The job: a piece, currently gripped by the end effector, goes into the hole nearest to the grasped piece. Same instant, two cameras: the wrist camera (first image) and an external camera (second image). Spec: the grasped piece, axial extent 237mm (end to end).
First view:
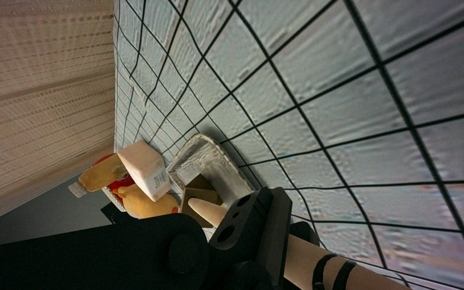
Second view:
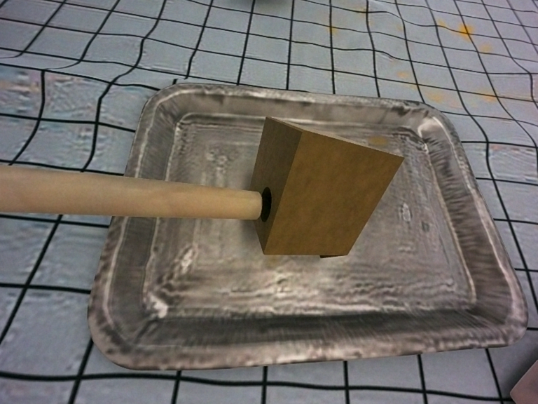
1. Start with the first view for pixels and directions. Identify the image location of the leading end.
x=192, y=201
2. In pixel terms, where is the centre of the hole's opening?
x=193, y=201
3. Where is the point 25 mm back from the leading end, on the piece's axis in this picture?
x=195, y=203
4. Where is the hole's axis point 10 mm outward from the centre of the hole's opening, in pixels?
x=194, y=202
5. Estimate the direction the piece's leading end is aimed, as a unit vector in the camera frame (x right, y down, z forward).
[-0.37, 0.22, 0.90]
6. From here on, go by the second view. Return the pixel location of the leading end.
x=259, y=205
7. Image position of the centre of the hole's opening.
x=265, y=204
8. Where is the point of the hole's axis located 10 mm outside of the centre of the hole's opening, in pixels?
x=242, y=202
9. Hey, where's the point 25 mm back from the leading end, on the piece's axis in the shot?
x=197, y=201
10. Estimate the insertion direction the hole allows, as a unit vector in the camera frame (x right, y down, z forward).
[0.93, 0.10, 0.34]
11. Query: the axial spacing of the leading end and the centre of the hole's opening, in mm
2.9
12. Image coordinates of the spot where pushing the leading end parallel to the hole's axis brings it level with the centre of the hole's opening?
x=265, y=206
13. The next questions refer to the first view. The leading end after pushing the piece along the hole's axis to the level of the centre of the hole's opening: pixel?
x=192, y=201
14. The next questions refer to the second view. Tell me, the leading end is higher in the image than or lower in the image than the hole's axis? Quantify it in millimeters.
0.8 mm lower
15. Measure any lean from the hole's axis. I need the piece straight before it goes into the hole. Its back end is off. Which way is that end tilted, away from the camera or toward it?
Away from the camera.
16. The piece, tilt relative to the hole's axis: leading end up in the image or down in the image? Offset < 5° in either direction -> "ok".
ok
